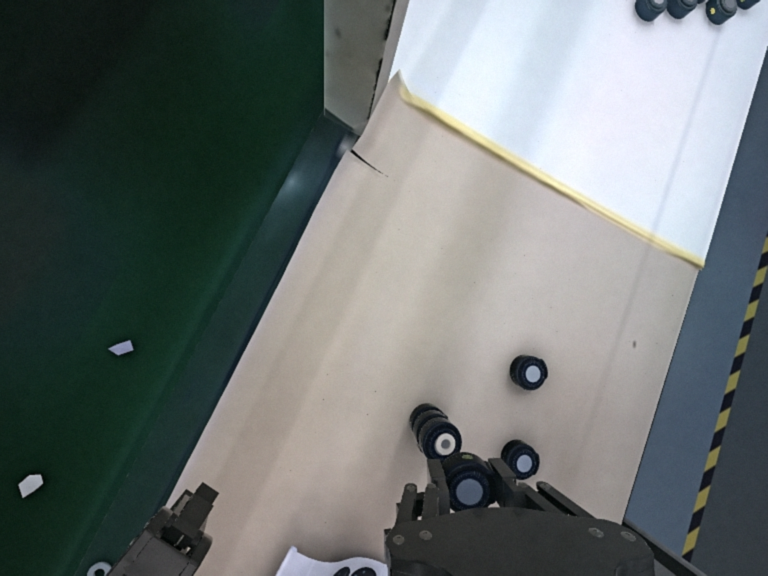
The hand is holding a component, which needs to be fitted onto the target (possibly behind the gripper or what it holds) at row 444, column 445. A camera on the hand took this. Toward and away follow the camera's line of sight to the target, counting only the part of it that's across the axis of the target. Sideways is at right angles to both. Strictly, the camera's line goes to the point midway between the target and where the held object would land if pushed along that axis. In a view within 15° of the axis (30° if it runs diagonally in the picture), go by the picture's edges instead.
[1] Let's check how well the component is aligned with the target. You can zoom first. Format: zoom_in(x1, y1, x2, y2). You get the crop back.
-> zoom_in(390, 400, 500, 510)
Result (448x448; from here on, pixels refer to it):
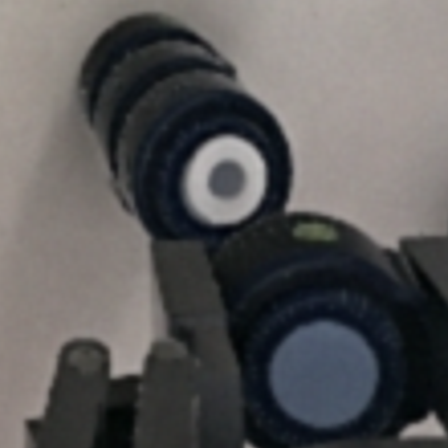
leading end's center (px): [306, 312]
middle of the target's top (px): [227, 181]
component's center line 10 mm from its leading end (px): [326, 362]
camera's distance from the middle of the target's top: 23.7 cm
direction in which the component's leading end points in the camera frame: [0.01, -0.03, 1.00]
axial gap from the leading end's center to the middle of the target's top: 36.8 mm
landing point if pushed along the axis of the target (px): [210, 191]
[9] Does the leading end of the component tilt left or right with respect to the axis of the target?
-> right
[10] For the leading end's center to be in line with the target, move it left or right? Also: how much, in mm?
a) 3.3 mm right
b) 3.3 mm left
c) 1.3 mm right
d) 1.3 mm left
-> a
